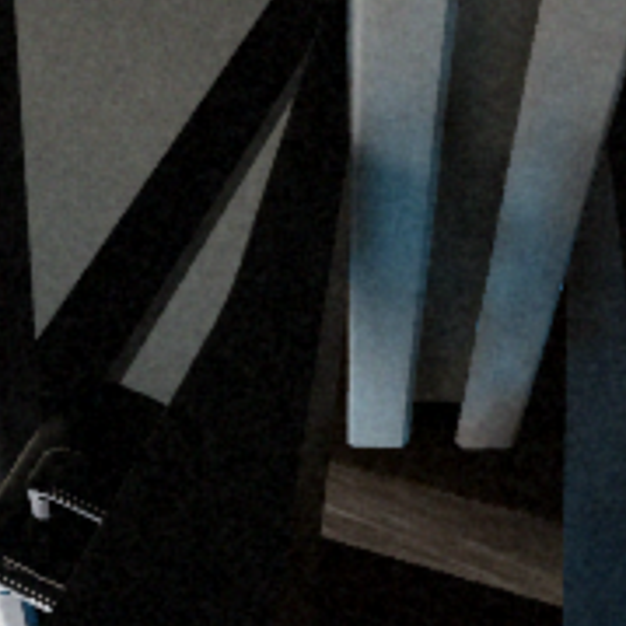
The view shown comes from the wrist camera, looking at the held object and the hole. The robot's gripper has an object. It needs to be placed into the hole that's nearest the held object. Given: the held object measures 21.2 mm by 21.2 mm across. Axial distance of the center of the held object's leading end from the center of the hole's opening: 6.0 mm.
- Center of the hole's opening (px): [463, 340]
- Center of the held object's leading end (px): [434, 356]
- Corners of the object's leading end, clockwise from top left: [358, 272], [513, 276], [517, 448], [345, 446]
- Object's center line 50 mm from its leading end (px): [460, 167]
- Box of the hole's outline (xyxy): [361, 248, 561, 448]
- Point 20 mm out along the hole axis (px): [417, 274]
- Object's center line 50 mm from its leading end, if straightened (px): [285, 158]
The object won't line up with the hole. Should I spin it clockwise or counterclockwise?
Spin it 17.6° clockwise.
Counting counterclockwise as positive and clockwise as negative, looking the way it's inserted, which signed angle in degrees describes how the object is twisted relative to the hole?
17.6°
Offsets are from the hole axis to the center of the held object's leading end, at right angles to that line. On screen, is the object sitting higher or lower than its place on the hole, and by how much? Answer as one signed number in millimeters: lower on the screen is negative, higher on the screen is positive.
-4 mm
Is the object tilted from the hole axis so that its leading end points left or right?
Left
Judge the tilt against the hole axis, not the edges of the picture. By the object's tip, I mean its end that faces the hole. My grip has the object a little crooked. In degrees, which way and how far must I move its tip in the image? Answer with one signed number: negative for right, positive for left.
-20.9°
